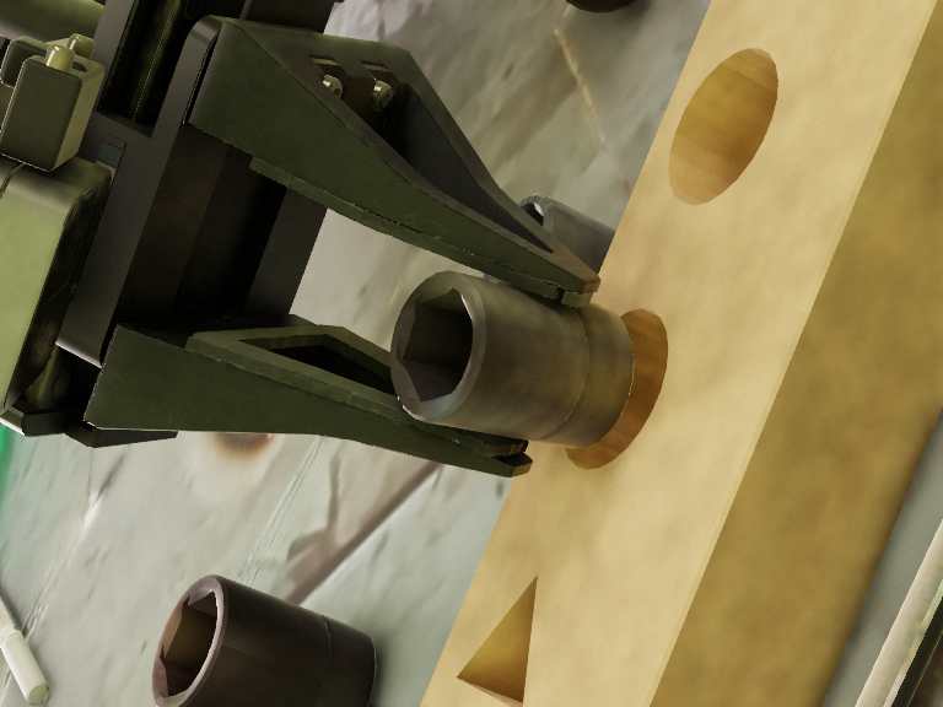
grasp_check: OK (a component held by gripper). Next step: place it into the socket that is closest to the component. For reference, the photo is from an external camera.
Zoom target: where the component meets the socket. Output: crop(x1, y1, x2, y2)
crop(360, 190, 790, 620)
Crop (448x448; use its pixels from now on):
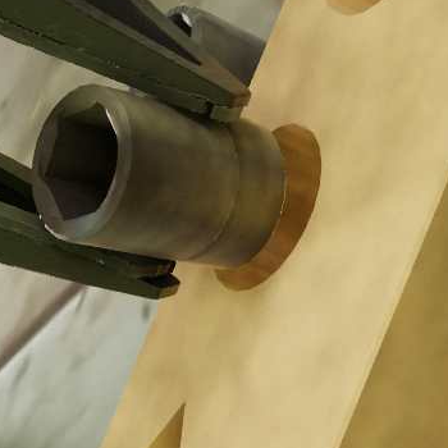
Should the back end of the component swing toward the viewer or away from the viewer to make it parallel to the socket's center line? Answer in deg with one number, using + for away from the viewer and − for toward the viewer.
12
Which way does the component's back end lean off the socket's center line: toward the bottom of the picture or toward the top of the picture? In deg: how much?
Down, 10°
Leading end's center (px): x=237, y=194
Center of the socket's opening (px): x=265, y=206
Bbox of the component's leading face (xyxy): [187, 118, 289, 270]
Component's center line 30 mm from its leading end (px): x=112, y=169
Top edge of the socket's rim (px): x=302, y=124
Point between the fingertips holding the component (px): x=197, y=194
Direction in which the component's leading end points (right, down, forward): [0.77, 0.16, 0.61]
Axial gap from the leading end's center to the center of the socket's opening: 6.3 mm
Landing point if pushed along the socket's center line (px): x=264, y=206
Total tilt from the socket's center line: 16°
